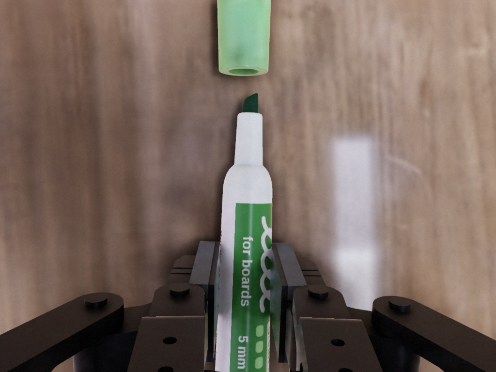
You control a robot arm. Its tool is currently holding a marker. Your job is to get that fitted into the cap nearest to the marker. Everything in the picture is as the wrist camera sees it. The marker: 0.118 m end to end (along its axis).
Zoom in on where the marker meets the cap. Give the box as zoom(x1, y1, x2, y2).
zoom(180, 60, 330, 210)
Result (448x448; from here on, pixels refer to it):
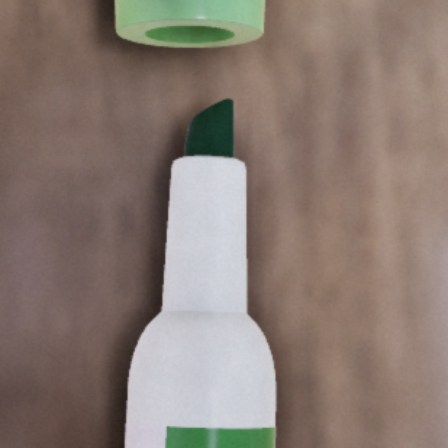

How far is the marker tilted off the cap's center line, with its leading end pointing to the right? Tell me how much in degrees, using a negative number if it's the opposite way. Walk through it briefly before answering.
Leading end at (218, 99)
30 mm back along its center line: (210, 376)
If it were straight, that would be at (216, 376)
The difference has a component of 6.5 px to the left
At about 9.24 px/mm, that's 6.5 / 9.24 = 0.7 mm
Its rear end leans asin(0.7 / 30) = 1° that way, so its leading end points to the right
Final answer: +1

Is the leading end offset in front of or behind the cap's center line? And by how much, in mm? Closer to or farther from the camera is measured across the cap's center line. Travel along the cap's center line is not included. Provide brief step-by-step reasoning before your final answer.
Leading end at (218, 99), cap at (189, 34)
Gap along the axis ≈ 6.6 mm
Pushed straight in, it lands at (219, 37)
Its miss has a component of 2.8 px away from the viewer
Scale that way ≈ 1.8 px/mm
Offset = 2.8 / 1.8 = 1.6 mm
Final answer: Behind, 1.6 mm
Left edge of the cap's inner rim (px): (144, 34)
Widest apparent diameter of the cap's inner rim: 90 px
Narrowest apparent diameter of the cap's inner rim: 17 px
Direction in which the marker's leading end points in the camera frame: [0.03, -1.00, -0.02]
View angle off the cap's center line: 79 degrees
